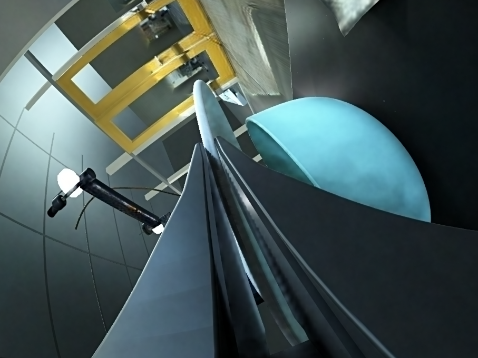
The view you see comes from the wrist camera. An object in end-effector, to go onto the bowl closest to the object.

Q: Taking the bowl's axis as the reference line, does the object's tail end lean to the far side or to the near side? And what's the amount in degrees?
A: 1 deg to the far side
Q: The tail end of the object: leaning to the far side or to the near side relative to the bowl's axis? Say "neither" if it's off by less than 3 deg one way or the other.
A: neither
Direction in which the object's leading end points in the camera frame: [0.92, -0.38, -0.05]
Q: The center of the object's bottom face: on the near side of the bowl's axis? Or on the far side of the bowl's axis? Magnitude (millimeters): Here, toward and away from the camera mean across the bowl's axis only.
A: Can't tell exactly from this view: probably between 30.0 mm to the near side and 4.0 mm to the near side. I'd look again from closer, or from another side.
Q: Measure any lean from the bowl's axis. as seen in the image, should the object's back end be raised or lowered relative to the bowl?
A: it should be lowered.
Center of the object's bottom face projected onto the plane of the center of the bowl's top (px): (294, 189)
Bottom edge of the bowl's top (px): (370, 303)
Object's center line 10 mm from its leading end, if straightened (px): (249, 221)
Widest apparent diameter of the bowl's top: 235 px
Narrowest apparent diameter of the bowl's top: 31 px
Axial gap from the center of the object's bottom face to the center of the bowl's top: 27.6 mm
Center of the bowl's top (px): (311, 217)
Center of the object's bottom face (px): (261, 213)
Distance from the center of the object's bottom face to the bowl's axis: 28.2 mm
